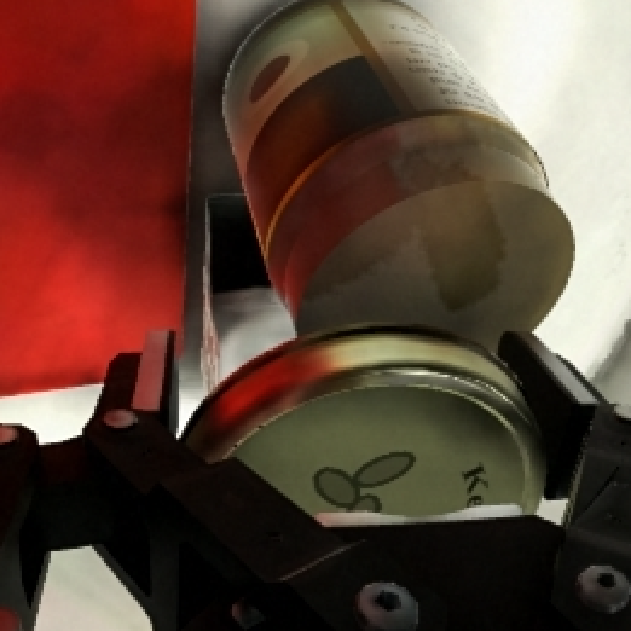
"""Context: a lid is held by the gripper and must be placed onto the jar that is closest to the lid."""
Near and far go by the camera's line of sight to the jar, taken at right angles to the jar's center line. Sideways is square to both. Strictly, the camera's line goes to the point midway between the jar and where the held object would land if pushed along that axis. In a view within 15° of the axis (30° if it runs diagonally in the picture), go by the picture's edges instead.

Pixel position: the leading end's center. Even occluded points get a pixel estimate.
[357, 481]

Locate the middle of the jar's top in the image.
[441, 300]

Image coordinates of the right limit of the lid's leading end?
[532, 413]

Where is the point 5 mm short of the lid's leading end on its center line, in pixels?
[361, 499]

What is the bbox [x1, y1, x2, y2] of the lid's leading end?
[169, 321, 533, 595]

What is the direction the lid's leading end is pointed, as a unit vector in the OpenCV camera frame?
[0.04, -0.49, 0.87]

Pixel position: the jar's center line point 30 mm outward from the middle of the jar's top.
[490, 411]

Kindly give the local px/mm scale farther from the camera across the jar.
2.7

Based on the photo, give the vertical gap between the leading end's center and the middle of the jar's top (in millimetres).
34 mm

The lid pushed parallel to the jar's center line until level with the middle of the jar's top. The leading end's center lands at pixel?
[320, 351]

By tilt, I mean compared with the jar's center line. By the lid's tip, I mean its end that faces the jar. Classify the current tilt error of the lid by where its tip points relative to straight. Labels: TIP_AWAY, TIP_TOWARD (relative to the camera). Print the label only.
TIP_AWAY

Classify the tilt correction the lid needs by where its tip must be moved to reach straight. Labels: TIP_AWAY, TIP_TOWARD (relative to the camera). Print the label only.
TIP_TOWARD

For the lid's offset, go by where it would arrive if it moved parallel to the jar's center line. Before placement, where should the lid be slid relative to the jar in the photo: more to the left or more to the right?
It should be slid more to the right.

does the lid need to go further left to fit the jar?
no

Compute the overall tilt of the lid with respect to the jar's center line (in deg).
19°
